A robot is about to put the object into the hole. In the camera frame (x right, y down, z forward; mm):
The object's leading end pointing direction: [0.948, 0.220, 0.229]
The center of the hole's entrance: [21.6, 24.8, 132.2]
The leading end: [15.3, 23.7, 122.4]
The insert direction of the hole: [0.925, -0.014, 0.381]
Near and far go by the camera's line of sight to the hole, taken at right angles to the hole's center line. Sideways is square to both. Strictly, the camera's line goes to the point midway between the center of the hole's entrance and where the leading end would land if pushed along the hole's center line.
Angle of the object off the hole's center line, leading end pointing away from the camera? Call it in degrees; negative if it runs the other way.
-6

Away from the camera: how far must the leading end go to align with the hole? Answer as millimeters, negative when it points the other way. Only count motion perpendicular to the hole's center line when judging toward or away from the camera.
6.8

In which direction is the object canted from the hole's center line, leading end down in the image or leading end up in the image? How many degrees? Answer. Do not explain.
Down, 15 degrees
